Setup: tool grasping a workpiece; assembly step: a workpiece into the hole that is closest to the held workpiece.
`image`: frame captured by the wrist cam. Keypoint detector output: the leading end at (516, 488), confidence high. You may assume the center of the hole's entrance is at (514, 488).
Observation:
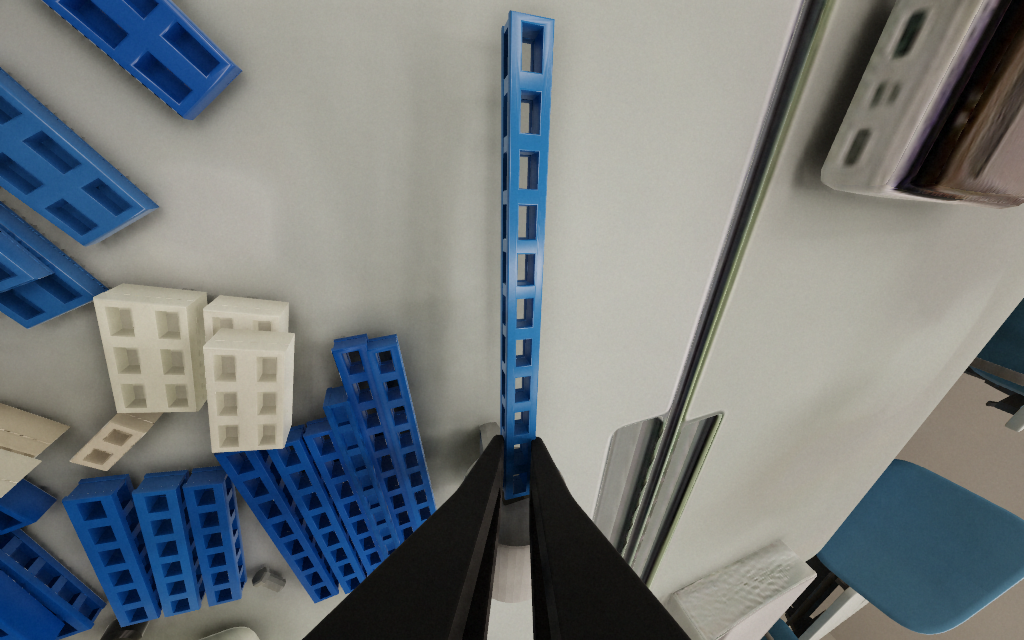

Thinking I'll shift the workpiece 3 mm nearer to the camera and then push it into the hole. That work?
No. That move goes the wrong way. Tilt the workpiece's rear end 2.1° to the right and 7.4° nearer to the camera, pivoting on its leading end. Twist it 4.0° anticlockwise, as seen from its rear end. Shift the workpiece 3 mm further from the camera. Then guide it straight in.
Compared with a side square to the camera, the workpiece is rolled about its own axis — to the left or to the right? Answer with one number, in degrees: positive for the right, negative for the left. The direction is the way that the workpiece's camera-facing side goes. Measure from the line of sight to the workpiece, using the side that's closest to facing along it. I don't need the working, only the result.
18.5
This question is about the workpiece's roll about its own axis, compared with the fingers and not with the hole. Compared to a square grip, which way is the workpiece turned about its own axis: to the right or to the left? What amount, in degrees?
Right, 19.4°
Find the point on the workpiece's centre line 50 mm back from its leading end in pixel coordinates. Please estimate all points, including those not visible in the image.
(519, 355)
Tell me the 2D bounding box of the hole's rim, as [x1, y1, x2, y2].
[495, 473, 534, 505]
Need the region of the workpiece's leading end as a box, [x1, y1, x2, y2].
[499, 476, 533, 500]
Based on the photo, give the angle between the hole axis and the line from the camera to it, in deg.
35.9°
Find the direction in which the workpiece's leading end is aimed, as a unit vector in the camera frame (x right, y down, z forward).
[-0.01, 0.95, 0.32]
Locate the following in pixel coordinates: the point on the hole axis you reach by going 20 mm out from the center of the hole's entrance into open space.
(517, 448)
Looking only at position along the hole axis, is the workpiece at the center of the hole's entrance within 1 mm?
No
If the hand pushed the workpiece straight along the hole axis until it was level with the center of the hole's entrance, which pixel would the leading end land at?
(515, 496)
